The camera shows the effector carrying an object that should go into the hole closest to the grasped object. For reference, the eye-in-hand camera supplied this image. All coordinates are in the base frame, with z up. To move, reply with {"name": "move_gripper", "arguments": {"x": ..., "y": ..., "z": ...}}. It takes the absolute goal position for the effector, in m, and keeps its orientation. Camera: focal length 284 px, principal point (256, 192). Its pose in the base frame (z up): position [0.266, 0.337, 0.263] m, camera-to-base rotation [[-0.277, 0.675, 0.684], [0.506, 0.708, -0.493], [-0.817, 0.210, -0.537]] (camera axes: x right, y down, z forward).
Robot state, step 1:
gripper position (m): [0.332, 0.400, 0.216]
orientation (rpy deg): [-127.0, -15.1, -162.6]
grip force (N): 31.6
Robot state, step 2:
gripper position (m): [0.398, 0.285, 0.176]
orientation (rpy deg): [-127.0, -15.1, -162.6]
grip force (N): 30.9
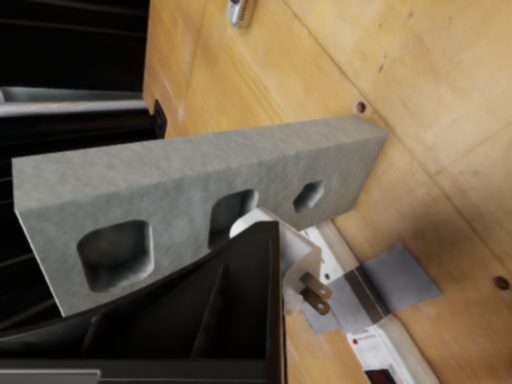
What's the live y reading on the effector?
0.285
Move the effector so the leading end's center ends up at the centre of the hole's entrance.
{"name": "move_gripper", "arguments": {"x": 0.399, "y": 0.269, "z": 0.180}}
